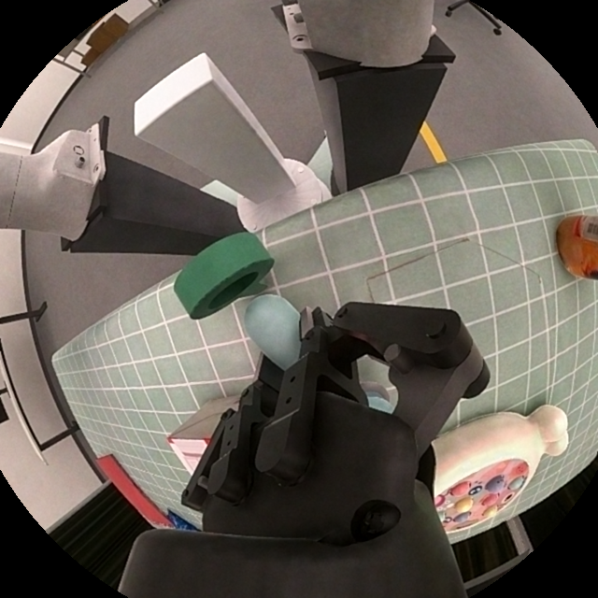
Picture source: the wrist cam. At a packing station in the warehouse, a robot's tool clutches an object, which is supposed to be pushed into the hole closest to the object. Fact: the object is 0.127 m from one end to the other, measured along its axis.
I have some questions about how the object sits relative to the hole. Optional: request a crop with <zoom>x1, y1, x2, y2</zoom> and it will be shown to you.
<zoom>180, 240, 340, 400</zoom>
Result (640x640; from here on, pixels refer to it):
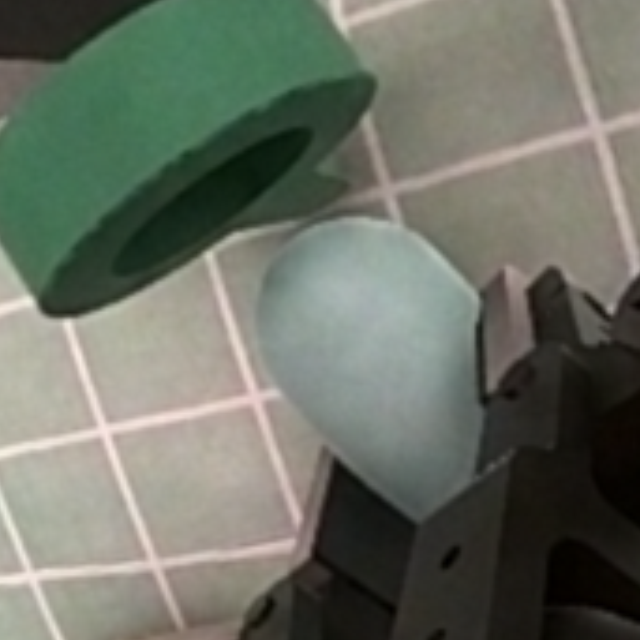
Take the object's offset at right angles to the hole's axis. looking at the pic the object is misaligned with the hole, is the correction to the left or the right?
to the left
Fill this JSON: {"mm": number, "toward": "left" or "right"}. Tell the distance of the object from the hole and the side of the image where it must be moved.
{"mm": 6, "toward": "left"}
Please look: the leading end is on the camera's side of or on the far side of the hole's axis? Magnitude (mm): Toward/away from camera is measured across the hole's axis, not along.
Can't tell exactly from this view: somewhere between 2 mm to the camera's side and 10 mm to the far side. A closer look or another angle would help.
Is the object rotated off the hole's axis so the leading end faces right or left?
left
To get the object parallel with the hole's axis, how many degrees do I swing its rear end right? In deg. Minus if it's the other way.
-5
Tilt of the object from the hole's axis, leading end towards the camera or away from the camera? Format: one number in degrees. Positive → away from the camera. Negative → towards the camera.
4
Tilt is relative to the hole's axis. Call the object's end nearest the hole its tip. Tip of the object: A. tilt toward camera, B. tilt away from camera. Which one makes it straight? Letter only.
A
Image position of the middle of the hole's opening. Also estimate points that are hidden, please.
(213, 203)
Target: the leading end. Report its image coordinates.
(288, 244)
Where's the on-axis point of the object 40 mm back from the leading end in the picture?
(465, 442)
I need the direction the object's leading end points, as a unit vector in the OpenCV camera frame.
[-0.67, -0.74, 0.09]
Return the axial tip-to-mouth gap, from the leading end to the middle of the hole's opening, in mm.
11 mm
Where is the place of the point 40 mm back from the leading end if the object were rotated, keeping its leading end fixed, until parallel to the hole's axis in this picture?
(445, 456)
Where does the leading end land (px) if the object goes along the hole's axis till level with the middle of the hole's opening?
(247, 186)
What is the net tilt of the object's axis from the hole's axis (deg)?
7°
